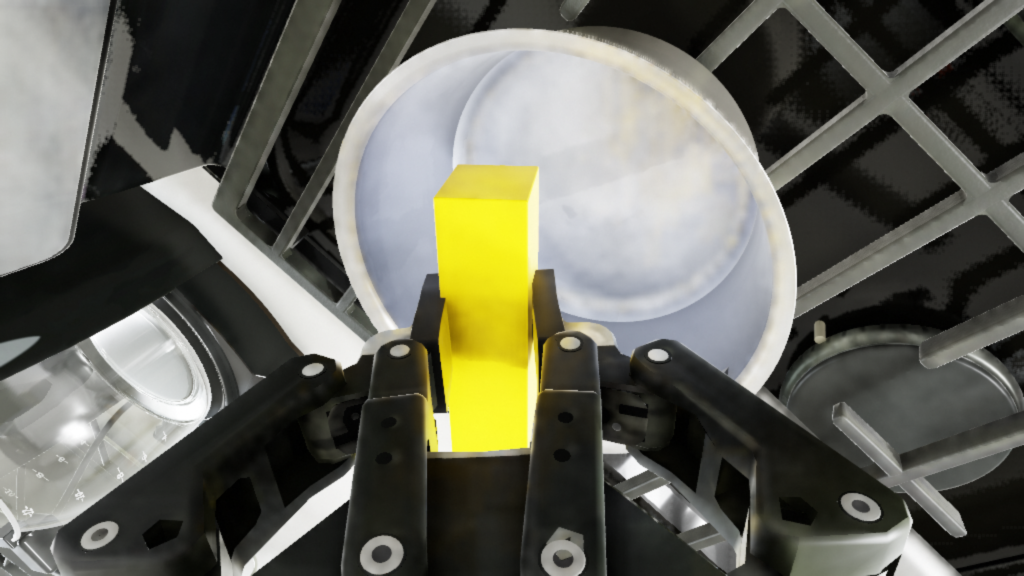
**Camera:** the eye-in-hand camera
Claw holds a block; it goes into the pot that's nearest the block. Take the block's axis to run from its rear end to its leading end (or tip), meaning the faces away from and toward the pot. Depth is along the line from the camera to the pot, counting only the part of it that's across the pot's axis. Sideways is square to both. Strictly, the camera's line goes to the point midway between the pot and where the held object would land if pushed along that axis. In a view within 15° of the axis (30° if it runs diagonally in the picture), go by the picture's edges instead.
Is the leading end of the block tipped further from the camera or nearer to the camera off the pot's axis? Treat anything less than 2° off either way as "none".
Further

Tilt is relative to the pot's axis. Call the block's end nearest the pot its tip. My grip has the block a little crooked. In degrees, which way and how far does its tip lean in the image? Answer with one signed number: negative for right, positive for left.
9.5°

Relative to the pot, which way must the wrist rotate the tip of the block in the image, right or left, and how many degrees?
Right, 9.5 degrees
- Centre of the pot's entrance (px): [537, 281]
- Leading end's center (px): [500, 292]
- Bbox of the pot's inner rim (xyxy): [345, 45, 783, 446]
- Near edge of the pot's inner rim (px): [672, 92]
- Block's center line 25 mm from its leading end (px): [487, 335]
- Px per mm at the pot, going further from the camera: 2.4
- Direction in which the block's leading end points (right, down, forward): [0.13, -0.46, 0.88]
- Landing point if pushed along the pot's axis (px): [517, 269]
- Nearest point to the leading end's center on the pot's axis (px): [521, 305]
